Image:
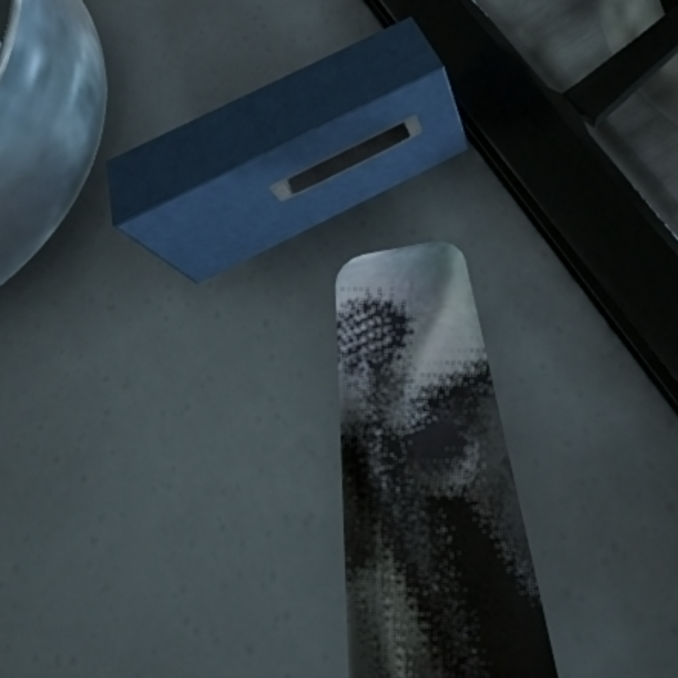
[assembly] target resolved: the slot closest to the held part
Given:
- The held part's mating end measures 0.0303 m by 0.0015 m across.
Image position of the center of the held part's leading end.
(398, 249)

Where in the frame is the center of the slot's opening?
(348, 159)

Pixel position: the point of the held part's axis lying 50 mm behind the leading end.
(427, 476)

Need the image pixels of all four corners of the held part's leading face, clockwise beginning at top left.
(346, 257), (448, 238), (448, 241), (347, 260)

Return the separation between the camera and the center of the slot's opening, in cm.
15.7 cm

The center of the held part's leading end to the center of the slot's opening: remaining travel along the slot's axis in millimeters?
32.1 mm

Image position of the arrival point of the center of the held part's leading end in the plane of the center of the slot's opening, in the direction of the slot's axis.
(355, 156)

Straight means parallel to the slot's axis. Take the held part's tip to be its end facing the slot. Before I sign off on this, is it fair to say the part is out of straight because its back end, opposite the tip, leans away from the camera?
No

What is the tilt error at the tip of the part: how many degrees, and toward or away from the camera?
2.6° away from the camera

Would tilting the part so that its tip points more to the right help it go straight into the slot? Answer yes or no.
no

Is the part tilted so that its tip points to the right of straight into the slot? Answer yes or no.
yes

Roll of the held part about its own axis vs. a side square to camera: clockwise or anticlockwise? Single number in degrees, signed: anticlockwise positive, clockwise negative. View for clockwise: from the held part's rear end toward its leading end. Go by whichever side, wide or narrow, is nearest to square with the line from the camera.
5.1

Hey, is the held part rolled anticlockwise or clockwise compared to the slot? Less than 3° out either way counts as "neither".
Clockwise

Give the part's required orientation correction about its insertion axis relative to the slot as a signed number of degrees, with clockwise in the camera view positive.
-8.2°

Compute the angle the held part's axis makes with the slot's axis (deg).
14.3°
